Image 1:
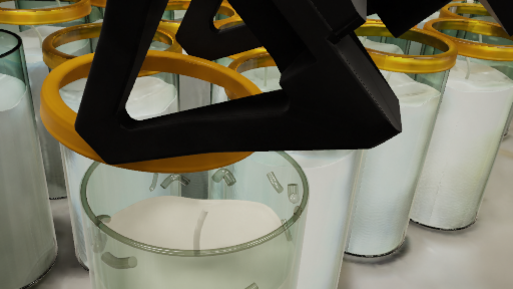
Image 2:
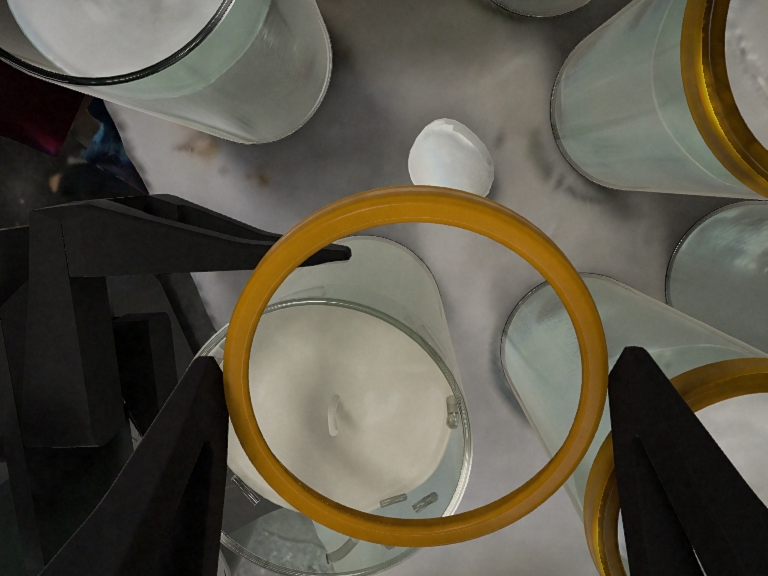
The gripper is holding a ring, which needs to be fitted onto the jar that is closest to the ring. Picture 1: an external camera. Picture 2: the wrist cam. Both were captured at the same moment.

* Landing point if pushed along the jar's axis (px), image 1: [160, 136]
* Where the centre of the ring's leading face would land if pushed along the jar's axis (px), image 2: [412, 356]
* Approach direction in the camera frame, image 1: [-0.06, 0.88, 0.48]
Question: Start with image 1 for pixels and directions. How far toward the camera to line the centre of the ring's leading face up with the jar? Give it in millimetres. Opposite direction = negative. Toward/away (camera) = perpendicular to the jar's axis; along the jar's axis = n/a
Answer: +28
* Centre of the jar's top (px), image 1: [197, 177]
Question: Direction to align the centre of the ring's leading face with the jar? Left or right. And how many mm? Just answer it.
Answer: 12 mm right
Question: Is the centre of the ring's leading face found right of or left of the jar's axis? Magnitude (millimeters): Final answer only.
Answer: 12 mm left
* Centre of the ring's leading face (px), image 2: [413, 369]
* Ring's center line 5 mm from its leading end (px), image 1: [160, 99]
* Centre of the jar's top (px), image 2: [319, 446]
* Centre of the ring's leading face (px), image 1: [159, 112]
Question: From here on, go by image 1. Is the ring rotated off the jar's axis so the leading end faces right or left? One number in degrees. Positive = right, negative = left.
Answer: -6
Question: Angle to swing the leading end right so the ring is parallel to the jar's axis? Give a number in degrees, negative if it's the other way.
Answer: +6
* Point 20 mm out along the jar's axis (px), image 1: [198, 119]
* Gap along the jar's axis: 9 mm
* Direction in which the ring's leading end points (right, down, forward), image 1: [-0.17, 0.86, 0.49]
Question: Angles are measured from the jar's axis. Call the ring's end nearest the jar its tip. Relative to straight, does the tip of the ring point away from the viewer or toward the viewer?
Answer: away
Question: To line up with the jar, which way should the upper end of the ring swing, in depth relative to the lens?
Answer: Away from the lens
